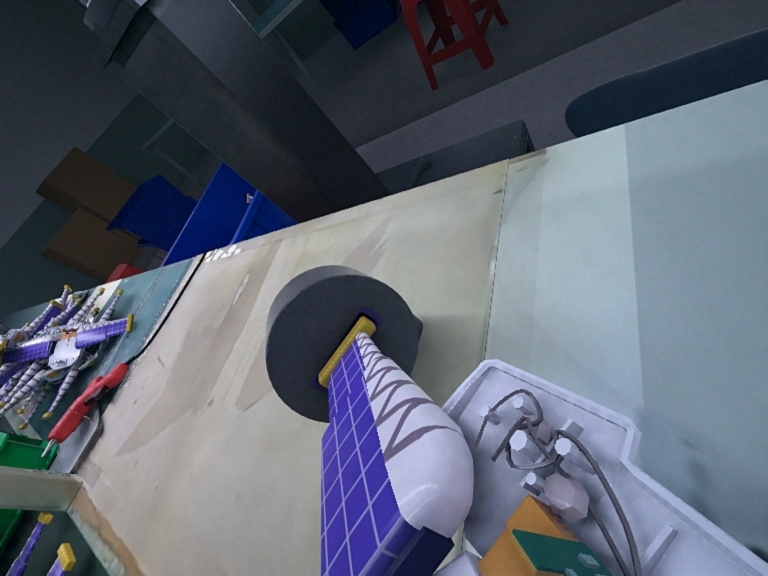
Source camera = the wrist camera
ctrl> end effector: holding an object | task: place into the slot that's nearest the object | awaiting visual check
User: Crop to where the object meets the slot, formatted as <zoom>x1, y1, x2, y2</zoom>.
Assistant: <zoom>290, 186, 680, 576</zoom>
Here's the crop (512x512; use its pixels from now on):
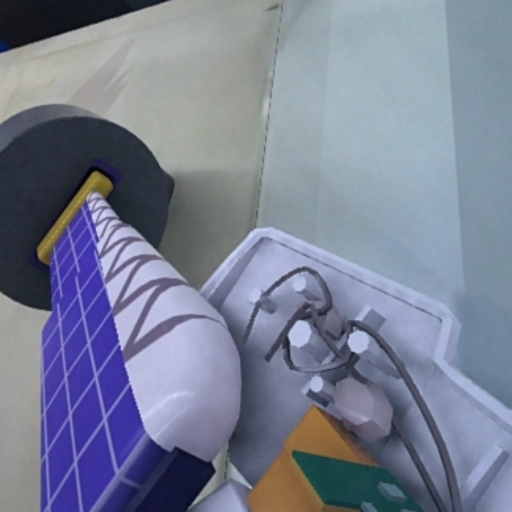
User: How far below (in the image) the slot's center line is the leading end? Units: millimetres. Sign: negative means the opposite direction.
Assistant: -3
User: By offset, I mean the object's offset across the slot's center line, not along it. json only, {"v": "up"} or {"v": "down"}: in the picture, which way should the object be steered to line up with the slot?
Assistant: {"v": "down"}
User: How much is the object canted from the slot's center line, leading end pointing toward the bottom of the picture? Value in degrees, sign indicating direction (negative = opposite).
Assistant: -1
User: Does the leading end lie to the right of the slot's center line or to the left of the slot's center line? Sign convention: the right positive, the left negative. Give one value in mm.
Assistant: -2
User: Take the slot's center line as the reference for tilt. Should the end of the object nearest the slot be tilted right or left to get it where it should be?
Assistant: left
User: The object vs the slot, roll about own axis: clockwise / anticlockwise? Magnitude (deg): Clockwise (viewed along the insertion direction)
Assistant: clockwise, 2°
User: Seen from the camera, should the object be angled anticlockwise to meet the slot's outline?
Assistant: Yes
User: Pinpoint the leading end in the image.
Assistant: (73,213)
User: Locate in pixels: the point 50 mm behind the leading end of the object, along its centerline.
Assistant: (92,273)
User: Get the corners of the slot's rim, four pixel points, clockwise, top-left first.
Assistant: (92,163), (118,179), (58,270), (31,256)
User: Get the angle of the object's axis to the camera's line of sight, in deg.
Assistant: 22°
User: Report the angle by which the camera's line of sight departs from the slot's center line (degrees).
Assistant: 24°
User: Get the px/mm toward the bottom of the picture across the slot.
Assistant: 2.3
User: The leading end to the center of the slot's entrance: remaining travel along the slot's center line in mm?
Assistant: 4 mm
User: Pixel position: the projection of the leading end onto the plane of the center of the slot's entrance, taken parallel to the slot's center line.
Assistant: (70,210)
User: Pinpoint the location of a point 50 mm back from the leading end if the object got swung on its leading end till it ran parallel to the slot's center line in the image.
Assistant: (107,268)
